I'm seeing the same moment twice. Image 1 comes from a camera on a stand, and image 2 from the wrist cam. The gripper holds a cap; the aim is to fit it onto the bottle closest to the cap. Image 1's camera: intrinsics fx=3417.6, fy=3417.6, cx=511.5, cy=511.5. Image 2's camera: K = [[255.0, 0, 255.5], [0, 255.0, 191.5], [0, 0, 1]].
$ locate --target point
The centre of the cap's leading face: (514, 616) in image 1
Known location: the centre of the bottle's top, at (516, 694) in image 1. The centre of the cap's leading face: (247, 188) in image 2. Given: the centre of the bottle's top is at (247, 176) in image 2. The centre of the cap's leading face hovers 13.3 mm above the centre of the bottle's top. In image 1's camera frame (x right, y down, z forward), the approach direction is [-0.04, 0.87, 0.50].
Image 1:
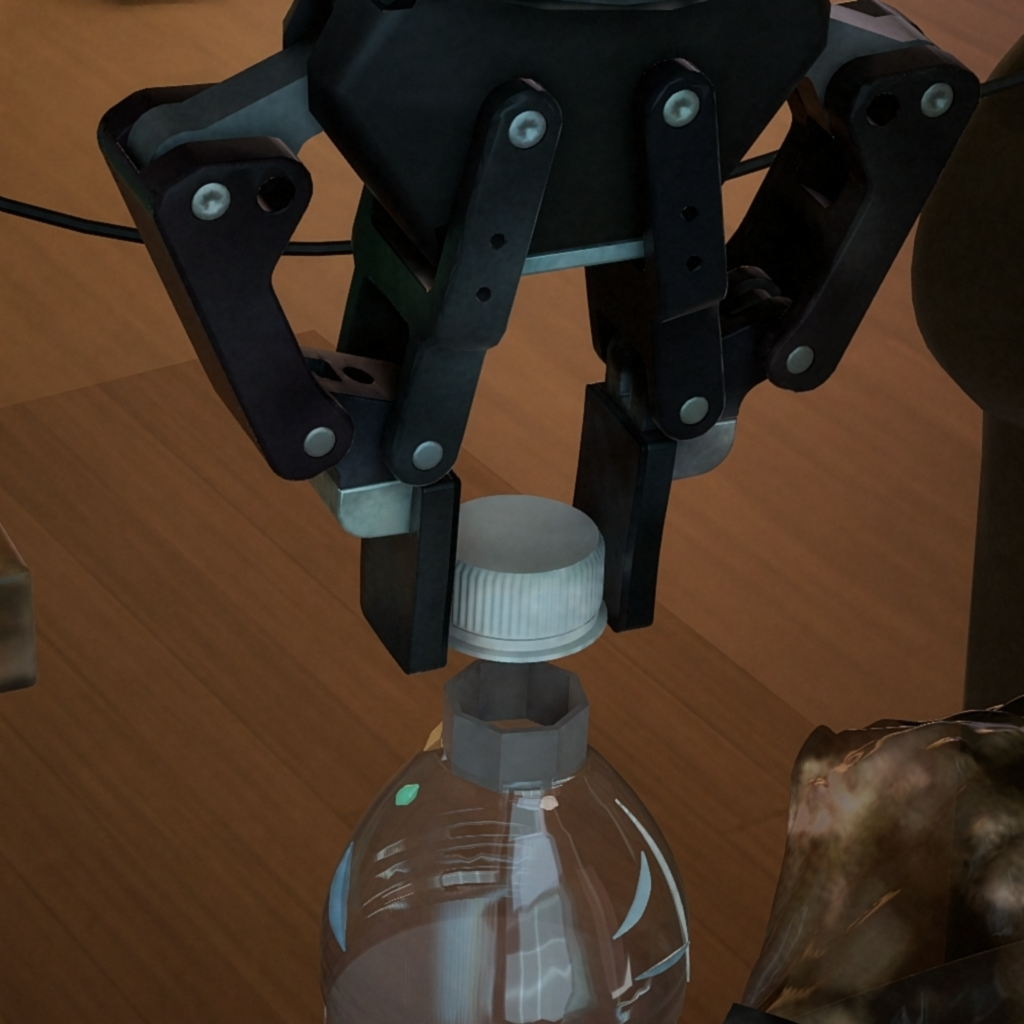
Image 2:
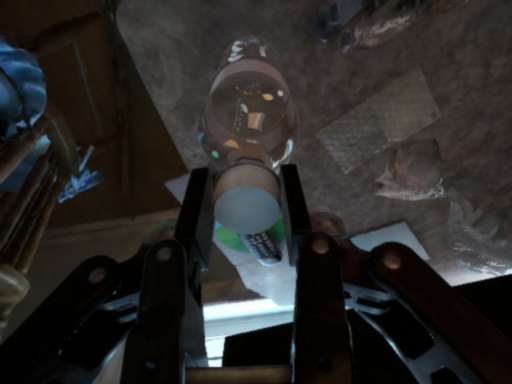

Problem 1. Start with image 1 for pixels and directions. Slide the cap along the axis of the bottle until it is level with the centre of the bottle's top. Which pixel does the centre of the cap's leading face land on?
(510, 683)
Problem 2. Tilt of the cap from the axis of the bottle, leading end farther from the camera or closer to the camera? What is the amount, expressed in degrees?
1° closer
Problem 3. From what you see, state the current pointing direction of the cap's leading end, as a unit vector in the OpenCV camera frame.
[-0.03, 0.88, 0.48]
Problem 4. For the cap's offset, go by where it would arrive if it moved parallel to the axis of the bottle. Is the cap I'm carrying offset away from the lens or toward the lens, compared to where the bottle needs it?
It's offset away from the lens.
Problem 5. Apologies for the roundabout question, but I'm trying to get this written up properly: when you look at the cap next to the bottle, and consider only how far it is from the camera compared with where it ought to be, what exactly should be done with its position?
Move it closer to the camera
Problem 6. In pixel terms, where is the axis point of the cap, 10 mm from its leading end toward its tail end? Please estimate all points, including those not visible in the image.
(516, 563)
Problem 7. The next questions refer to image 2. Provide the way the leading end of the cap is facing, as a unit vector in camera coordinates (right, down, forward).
[0.00, -0.63, 0.78]
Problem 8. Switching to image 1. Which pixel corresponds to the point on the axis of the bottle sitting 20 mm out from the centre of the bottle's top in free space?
(521, 591)
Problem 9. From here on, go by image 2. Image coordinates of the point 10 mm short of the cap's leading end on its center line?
(247, 203)
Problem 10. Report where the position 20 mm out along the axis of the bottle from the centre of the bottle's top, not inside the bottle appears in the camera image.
(247, 204)
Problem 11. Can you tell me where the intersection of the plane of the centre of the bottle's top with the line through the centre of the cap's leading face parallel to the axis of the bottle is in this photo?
(248, 171)
